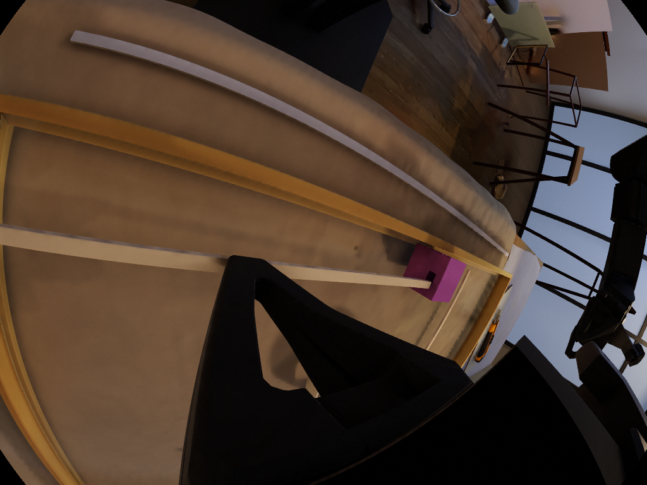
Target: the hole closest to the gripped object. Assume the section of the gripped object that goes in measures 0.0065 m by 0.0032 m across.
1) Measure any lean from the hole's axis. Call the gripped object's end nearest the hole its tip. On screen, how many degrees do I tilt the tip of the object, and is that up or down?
3°, down
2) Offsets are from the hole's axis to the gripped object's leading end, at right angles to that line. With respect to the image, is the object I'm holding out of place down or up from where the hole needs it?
down
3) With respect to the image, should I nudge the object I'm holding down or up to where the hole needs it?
up
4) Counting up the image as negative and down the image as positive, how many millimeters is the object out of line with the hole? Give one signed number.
+5.0 mm
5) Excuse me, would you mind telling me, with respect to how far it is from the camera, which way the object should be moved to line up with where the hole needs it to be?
Farther from the camera
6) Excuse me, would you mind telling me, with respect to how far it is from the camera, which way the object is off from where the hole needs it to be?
Too near the camera
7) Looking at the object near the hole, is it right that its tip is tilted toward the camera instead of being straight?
No
